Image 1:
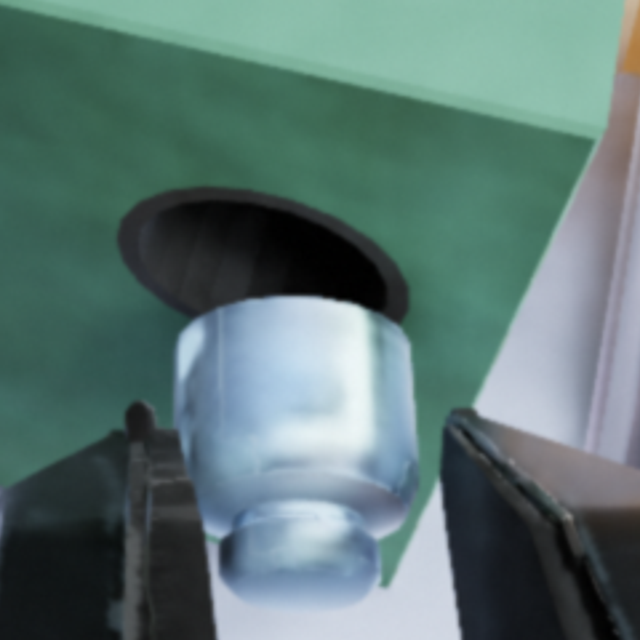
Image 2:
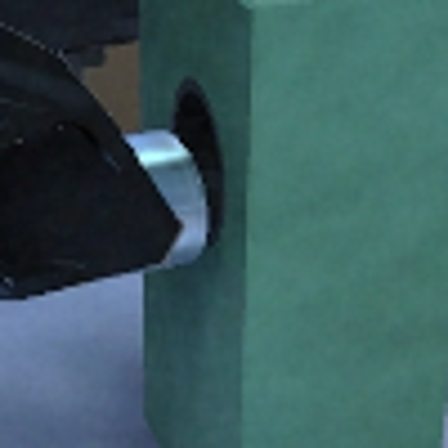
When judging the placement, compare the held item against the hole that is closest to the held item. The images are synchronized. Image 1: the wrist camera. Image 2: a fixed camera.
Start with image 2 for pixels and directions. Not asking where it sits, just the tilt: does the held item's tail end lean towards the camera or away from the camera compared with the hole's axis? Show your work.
If it were straight, the held item would be seen about 75° from end-on
It's seen about 62° from end-on
Its tail end leans 75 - 62 = 13° towards the camera, so its leading end points away from the camera
Answer: towards
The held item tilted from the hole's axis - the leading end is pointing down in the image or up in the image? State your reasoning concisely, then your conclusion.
Leading end at [171, 196]
10 mm back along its center line: [100, 211]
If it were straight, that would be at [93, 205]
The difference has a component of 6.6 px down in the image
At about 7.98 px/mm, that's 6.6 / 7.98 = 0.8 mm
Its tail end leans asin(0.8 / 10) = 5° that way, so its leading end points up in the image
Answer: up
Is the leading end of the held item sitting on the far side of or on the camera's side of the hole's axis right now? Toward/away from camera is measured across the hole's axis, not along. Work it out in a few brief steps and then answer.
Image 2: leading end at [171, 196], hole at [196, 162]
Image 1: leading end at [292, 351], hole at [261, 274]
Let g be the gap along the axis, d the offset away from image 2's camera, and s the offset downward in image 2
s ≈ 3.9 mm
In image 2 it looks 3.5 mm out along the axis: 0.96 g + 0.28 d = 3.5
In image 1 it looks 3.7 mm across the axis (right is positive): -0.88 d + 0.47 s = 3.7
Solving: g = 4.3 mm, d = -2.1 mm
Answer: camera's side
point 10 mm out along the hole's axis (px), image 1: [228, 392]
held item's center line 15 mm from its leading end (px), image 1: [298, 544]
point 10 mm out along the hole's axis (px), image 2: [119, 171]
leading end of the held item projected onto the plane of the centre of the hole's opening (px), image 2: [205, 192]
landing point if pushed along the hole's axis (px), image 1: [304, 302]
